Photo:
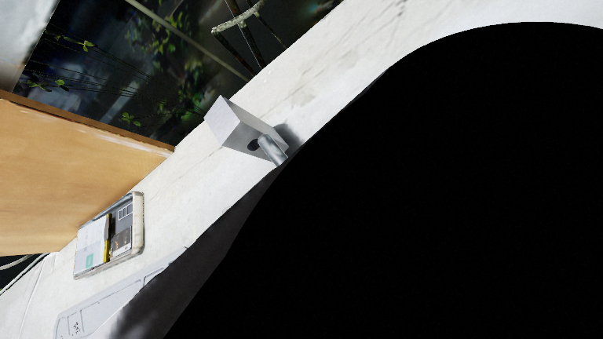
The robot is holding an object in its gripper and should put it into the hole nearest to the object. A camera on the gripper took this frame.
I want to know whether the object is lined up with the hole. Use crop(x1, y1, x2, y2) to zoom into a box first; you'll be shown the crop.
crop(230, 80, 330, 180)
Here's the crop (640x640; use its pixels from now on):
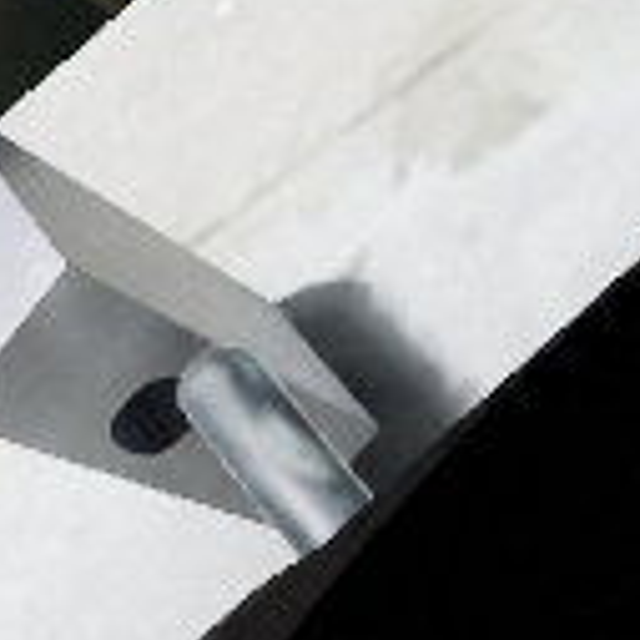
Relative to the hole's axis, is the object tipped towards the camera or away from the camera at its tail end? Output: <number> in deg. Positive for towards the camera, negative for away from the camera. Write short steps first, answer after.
Leading end at [207, 366]
10 mm back along its center line: [267, 441]
If it were straight, that would be at [259, 432]
The difference has a component of 15.0 px away from the camera
At about 6.41 px/mm, that's 15.0 / 6.41 = 2.3 mm
Its tail end leans asin(2.3 / 10) = 13° that way, so its leading end points towards the camera
Answer: -13
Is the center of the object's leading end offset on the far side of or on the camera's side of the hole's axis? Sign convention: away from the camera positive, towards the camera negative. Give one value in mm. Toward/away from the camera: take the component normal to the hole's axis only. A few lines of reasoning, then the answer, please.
Leading end at [207, 366], hole at [158, 417]
Gap along the axis ≈ 5.3 mm
Pushed straight in, it lands at [181, 333]
Its miss has a component of 54.9 px towards the camera
Scale that way ≈ 6.74 px/mm
Offset = 54.9 / 6.74 = 8.1 mm
Answer: -8.1
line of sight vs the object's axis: 63 degrees
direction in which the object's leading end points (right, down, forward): [-0.62, -0.76, 0.20]
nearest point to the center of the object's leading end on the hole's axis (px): [182, 450]
